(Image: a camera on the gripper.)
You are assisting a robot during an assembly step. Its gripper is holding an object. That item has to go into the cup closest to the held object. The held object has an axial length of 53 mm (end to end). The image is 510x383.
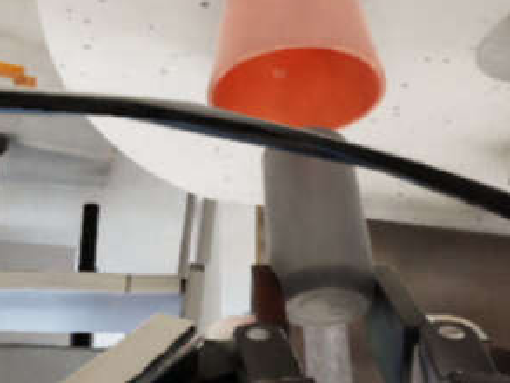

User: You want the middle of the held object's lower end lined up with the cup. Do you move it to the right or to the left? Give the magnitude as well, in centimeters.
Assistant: left, 0.2 cm
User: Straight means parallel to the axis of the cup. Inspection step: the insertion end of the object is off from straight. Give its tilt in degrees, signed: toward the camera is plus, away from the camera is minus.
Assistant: -15°
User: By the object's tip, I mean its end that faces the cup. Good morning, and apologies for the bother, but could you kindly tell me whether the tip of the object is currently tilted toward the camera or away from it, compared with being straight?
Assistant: Away
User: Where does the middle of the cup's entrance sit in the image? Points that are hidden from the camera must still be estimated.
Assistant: [295, 98]
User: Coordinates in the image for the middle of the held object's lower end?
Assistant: [305, 153]
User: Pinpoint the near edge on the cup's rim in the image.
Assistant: [291, 48]
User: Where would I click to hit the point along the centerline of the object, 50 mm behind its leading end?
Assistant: [324, 297]
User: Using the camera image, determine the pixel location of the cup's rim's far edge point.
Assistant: [298, 137]
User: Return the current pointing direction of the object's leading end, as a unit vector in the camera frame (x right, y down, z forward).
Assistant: [-0.01, -0.80, 0.60]
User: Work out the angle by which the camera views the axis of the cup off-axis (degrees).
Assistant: 59°
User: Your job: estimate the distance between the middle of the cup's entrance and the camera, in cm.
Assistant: 20.1 cm
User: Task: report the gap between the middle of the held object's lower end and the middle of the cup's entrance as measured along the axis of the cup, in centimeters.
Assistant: 2.0 cm
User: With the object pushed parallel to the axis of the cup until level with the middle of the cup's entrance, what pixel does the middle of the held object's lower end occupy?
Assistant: [302, 96]
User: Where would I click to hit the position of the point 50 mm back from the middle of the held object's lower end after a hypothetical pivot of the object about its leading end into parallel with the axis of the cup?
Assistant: [316, 314]
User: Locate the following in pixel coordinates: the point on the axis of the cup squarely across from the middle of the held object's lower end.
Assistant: [298, 155]
